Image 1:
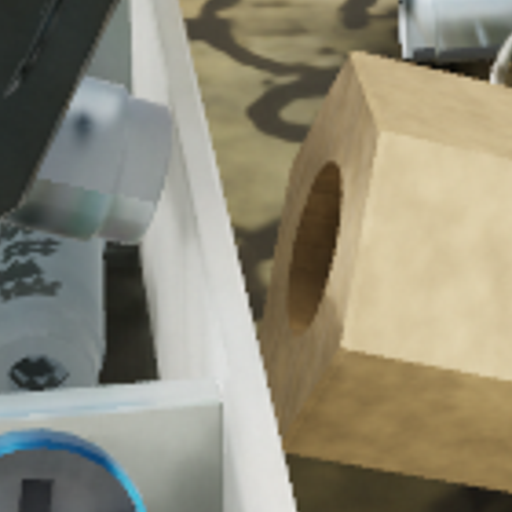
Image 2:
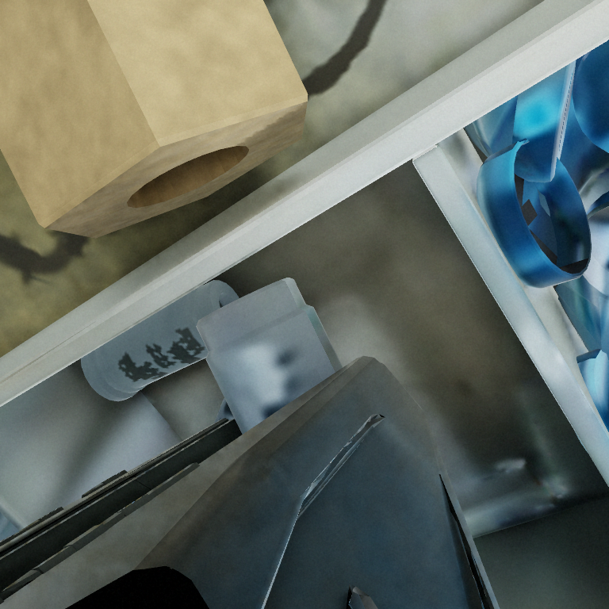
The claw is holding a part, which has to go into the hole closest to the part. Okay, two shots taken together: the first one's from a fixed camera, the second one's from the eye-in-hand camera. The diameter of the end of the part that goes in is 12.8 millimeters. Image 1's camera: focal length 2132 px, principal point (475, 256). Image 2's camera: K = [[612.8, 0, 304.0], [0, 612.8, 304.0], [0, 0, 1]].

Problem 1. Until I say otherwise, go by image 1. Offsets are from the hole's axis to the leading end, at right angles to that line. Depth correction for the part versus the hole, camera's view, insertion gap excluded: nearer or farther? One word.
farther
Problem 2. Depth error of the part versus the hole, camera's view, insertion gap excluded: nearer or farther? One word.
nearer
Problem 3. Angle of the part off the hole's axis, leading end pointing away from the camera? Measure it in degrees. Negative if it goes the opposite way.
+3
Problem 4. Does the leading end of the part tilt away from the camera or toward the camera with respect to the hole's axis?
away
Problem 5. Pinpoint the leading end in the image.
(152, 176)
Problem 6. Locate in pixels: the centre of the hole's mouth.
(313, 248)
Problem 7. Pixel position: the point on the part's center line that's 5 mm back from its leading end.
(91, 160)
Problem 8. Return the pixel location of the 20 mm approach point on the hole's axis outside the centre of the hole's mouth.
(77, 199)
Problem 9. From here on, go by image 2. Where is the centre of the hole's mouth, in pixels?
(189, 177)
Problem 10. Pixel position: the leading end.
(243, 299)
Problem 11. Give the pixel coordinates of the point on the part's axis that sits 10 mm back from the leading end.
(284, 383)
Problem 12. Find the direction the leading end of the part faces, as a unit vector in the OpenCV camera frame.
[-0.44, -0.90, 0.00]
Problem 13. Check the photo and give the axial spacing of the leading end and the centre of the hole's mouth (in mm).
15.1
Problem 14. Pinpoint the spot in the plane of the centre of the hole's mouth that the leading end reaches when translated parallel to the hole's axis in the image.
(180, 171)
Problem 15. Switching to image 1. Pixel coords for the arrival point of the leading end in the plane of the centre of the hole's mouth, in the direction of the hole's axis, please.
(332, 214)
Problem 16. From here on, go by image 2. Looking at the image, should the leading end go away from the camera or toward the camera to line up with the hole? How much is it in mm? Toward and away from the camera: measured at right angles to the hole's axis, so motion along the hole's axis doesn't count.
4.9 mm away
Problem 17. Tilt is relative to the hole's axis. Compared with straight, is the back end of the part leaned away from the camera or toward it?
Toward the camera
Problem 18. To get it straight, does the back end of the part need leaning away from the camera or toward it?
Away from the camera
